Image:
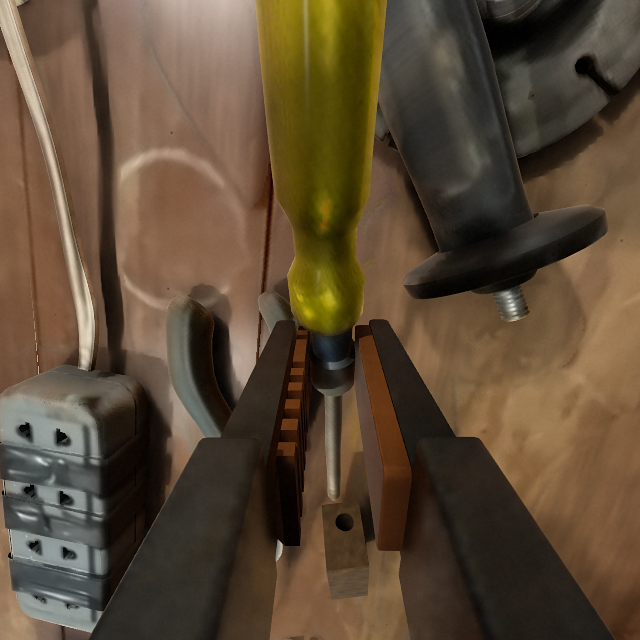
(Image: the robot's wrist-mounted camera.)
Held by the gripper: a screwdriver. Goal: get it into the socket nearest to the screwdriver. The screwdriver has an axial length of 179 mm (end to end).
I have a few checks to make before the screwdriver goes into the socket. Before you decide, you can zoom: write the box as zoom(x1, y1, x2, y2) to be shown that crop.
zoom(280, 440, 380, 540)
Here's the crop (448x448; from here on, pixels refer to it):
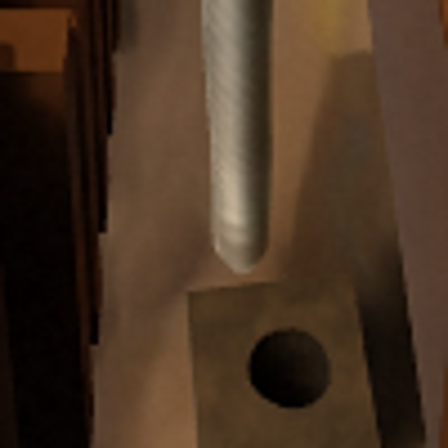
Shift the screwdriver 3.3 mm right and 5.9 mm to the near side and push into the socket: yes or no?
No. Tilt the screwdriver's back end 3 degrees left and 3 degrees to the far side, pivoting on its leading end. Then make that move, and push it straight in.
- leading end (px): (241, 263)
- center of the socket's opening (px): (289, 369)
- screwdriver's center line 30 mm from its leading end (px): (245, 98)
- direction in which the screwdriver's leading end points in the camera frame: [0.02, 0.76, 0.65]
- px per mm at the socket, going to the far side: 12.9
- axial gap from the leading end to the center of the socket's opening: 7.0 mm
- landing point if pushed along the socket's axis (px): (245, 299)
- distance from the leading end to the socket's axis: 6.8 mm
